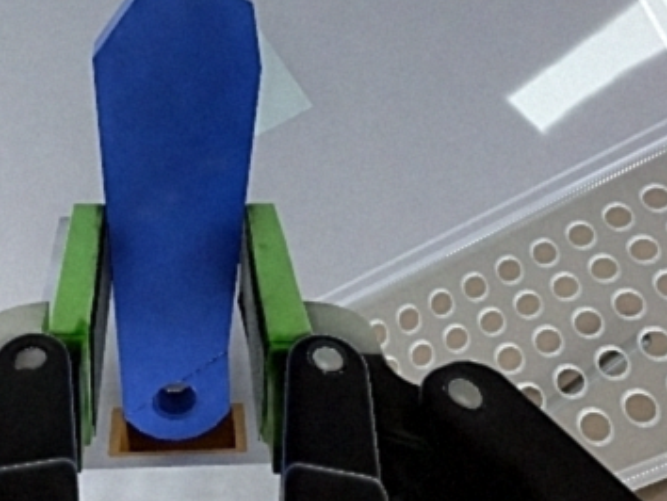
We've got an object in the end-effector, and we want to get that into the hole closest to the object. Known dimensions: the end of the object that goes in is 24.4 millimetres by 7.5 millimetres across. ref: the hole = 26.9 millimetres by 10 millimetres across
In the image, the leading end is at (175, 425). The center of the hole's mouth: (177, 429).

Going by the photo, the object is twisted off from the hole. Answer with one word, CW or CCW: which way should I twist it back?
CW

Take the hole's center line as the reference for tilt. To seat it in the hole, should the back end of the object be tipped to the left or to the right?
left

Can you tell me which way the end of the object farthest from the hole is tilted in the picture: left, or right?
Right

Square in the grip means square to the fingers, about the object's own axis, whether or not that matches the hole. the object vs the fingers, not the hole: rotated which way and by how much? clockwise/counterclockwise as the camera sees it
counterclockwise, 2.1°

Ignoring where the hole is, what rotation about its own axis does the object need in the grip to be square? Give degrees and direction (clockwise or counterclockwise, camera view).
2.1° clockwise

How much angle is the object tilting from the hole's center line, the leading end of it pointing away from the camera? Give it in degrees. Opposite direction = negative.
-3.1

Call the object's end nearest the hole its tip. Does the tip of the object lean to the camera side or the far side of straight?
It leans to the camera side, by 3.1°.

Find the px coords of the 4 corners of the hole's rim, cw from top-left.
(122, 411), (233, 406), (236, 448), (119, 452)

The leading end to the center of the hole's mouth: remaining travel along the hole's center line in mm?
1.7 mm

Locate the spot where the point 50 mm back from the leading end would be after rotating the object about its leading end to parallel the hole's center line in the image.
(155, 263)
